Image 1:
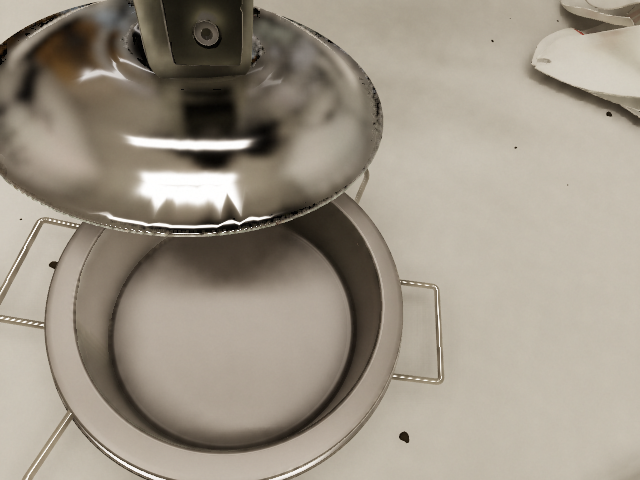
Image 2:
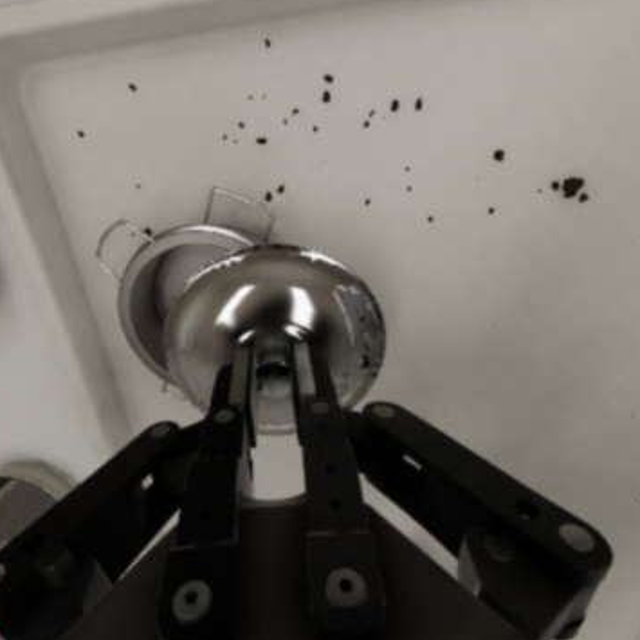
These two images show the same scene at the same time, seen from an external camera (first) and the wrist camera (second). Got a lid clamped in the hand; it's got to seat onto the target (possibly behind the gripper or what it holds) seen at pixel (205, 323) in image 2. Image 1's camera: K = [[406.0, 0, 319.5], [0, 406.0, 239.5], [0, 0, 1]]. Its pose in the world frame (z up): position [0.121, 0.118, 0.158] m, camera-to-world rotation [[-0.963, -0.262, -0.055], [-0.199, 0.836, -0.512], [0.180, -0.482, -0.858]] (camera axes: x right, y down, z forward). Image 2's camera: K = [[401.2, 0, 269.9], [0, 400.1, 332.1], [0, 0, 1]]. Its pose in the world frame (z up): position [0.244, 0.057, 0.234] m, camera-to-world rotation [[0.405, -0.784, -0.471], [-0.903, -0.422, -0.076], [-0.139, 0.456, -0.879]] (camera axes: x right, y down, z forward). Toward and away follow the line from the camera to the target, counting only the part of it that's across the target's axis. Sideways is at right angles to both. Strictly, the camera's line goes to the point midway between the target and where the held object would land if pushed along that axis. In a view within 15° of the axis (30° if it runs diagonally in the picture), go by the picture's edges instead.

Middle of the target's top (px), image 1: (239, 285)
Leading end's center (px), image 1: (198, 86)
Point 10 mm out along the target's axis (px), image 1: (239, 270)
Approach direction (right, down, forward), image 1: [-0.18, 0.48, 0.86]
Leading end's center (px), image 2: (274, 351)
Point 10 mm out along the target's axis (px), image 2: (200, 331)
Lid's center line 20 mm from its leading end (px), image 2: (274, 378)
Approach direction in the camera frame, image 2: [0.14, -0.46, 0.88]
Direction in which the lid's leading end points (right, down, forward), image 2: [0.00, -0.48, 0.88]
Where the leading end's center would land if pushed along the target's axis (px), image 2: (283, 318)
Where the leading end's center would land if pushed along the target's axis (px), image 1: (206, 171)
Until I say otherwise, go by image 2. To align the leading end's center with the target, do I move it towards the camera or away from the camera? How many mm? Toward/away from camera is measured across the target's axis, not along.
Away, 21.6 mm
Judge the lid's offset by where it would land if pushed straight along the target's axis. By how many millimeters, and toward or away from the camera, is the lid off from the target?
21.6 mm toward the camera.
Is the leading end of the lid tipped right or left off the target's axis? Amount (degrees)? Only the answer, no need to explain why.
Left, 7.6°
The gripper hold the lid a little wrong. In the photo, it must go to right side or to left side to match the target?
Left side
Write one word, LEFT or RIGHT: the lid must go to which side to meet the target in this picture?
LEFT
